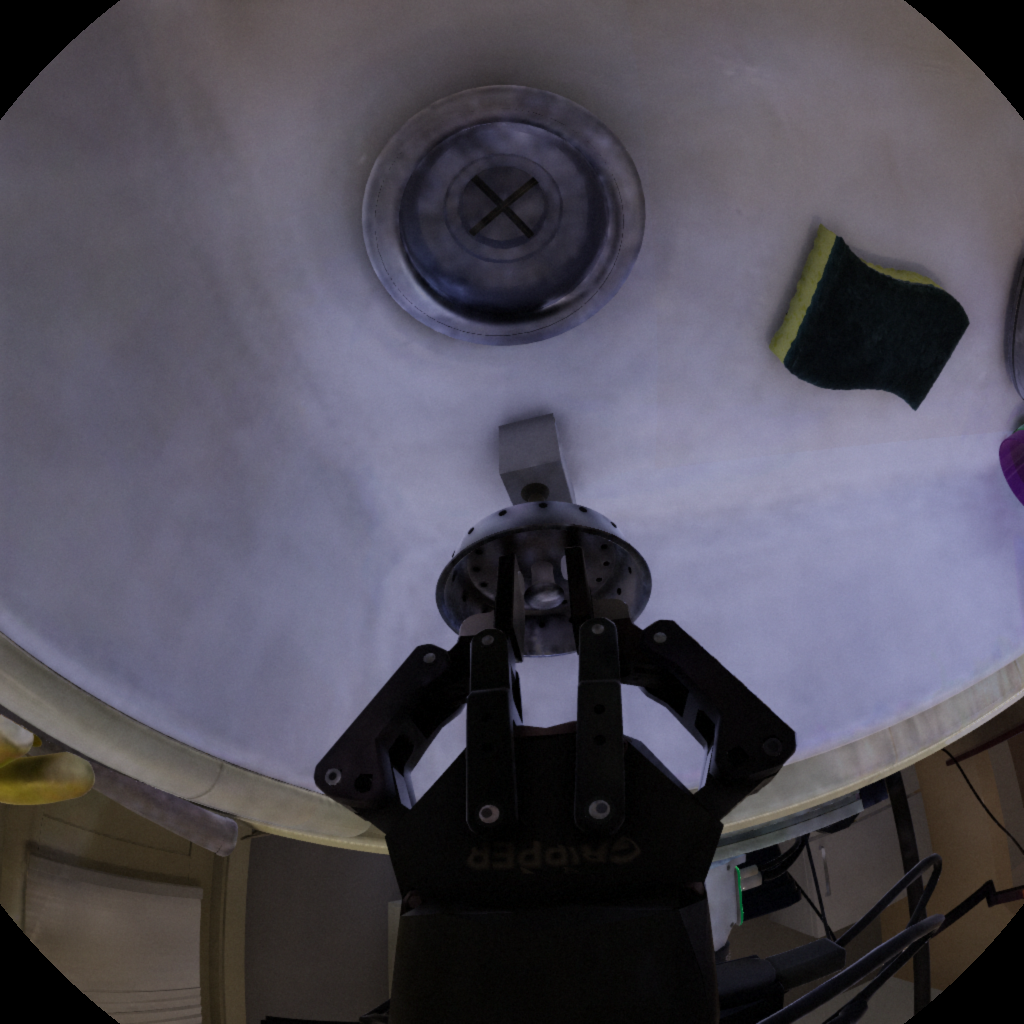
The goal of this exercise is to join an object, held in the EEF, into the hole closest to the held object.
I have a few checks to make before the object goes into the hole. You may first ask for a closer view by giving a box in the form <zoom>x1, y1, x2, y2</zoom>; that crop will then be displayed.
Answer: <zoom>500, 450, 600, 550</zoom>
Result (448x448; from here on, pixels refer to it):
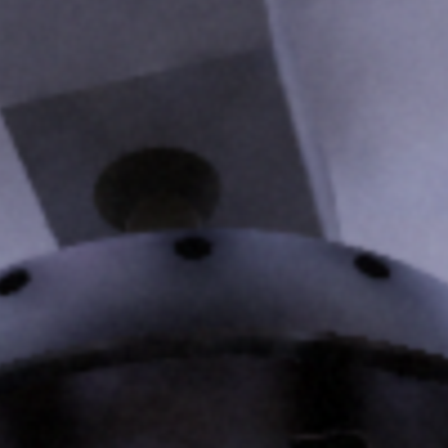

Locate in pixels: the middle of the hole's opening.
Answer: x=157, y=193

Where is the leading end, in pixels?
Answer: x=162, y=216

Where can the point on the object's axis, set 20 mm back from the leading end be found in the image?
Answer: x=173, y=347

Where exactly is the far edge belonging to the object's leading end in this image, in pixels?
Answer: x=164, y=244

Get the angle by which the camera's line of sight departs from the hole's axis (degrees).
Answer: 45.5°

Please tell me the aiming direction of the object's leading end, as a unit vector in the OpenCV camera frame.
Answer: [-0.01, -0.66, 0.75]

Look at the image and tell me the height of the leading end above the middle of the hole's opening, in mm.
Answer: 1.5 mm

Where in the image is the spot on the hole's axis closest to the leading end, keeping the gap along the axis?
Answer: x=158, y=203

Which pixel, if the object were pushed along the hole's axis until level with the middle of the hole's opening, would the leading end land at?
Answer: x=161, y=207

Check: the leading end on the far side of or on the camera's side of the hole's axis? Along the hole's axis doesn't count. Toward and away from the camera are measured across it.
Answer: Far side

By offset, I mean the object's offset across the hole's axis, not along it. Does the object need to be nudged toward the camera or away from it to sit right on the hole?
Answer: Toward it

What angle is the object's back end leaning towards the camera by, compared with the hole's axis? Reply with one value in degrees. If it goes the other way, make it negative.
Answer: 6.2

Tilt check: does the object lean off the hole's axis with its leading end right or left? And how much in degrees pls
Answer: Right, 0.1°
